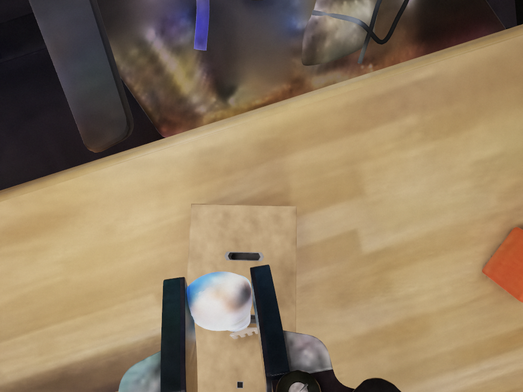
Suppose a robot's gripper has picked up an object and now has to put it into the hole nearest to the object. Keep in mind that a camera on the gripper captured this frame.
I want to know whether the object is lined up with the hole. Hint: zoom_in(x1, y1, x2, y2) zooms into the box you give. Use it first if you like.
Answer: zoom_in(200, 282, 310, 392)
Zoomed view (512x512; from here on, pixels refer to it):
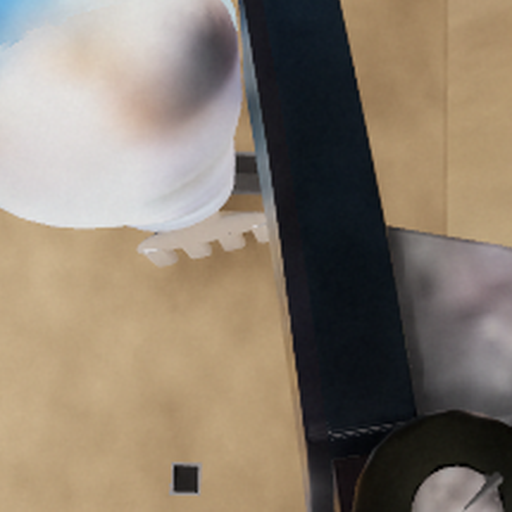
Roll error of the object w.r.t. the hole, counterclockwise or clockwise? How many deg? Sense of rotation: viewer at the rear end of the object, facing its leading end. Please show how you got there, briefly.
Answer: Across its leading end, its midline runs from (156, 262) to (278, 233)
Matched to the hole, that would run from (155, 246) to (280, 249)
So it's rolled about 14° counterclockwise
So: counterclockwise, 14°
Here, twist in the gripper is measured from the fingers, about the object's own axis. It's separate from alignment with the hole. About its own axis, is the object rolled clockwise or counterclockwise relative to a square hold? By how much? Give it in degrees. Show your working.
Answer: Across its leading end, its midline runs from (156, 262) to (278, 233)
Square in the fingers, that would run from (155, 258) to (279, 237)
So it's rolled about 3° counterclockwise
So: counterclockwise, 3°
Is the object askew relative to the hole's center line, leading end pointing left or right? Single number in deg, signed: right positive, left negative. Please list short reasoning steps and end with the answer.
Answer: Leading end at (217, 247)
50 mm back along its center line: (184, 202)
If it were straight, that would be at (191, 317)
The difference has a component of 9.0 px left
At about 8.77 px/mm, that's 9.0 / 8.77 = 1.0 mm
Its rear end leans asin(1.0 / 50) = 1° that way, so its leading end points right
So: 1
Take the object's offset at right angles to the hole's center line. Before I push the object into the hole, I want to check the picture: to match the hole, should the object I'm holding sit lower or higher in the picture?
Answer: higher
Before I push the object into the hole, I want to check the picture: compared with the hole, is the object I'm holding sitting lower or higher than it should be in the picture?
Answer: lower
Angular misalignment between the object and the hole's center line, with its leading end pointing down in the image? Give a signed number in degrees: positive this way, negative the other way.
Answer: 14
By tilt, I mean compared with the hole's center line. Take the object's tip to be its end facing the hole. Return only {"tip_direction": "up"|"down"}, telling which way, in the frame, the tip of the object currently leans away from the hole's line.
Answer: {"tip_direction": "down"}
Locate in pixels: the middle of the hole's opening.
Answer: (195, 171)
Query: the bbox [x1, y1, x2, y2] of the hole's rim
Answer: [118, 152, 273, 191]
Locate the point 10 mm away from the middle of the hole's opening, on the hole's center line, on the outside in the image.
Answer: (190, 180)
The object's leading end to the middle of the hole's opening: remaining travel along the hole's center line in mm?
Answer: Unclear when looking along the axis: about 0 to 10 mm. A side view would help.
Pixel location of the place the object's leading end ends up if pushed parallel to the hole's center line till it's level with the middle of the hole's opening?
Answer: (218, 244)
